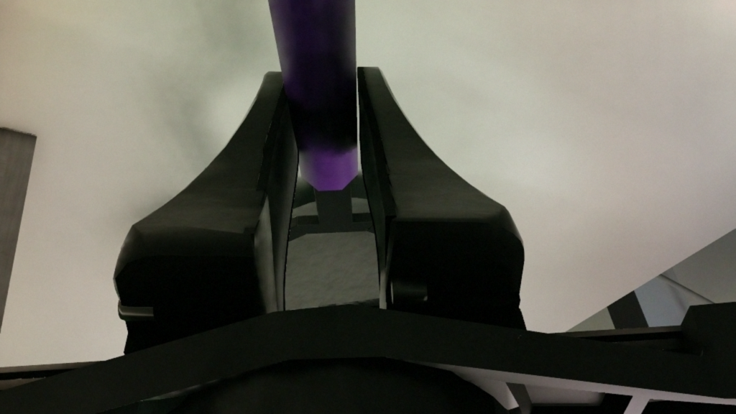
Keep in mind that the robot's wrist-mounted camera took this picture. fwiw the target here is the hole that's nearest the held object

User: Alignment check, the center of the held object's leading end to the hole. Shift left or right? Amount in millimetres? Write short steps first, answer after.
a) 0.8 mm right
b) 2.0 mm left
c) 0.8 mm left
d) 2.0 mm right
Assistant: Leading end at (341, 280), hole at (345, 310)
Gap along the axis ≈ 5.4 mm
Pushed straight in, it lands at (341, 283)
Its miss has a component of 4.3 px left
Scale that way ≈ 2.16 px/mm
Offset = 4.3 / 2.16 = 2.0 mm
So: d
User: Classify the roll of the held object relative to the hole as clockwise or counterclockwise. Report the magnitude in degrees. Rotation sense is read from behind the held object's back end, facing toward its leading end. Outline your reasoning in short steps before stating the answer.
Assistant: Across its leading end, its midline runs from (265, 284) to (417, 276)
Matched to the hole, that would run from (266, 289) to (416, 270)
So it's rolled about 5° clockwise
So: 5 deg clockwise
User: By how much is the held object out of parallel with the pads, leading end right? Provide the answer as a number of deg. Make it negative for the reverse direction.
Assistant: 0
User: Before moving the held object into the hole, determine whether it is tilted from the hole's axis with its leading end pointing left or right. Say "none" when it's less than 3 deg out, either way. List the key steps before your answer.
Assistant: Leading end at (341, 280)
50 mm back along its center line: (338, 242)
If it were straight, that would be at (339, 245)
The difference has a component of 1.4 px left
At about 2.55 px/mm, that's 1.4 / 2.55 = 0.5 mm
Its back end leans asin(0.5 / 50) = 1° that way, so its leading end points right
So: none
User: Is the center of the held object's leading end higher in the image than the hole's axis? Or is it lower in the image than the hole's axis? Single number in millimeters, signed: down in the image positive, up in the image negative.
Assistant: -12.8
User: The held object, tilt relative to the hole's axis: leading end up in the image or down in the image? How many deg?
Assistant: 1 deg down
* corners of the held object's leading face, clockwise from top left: (265, 279), (416, 272), (417, 280), (265, 288)
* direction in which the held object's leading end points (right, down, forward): [-0.01, 0.39, 0.92]
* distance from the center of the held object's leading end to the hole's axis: 12.9 mm
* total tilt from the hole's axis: 1 deg
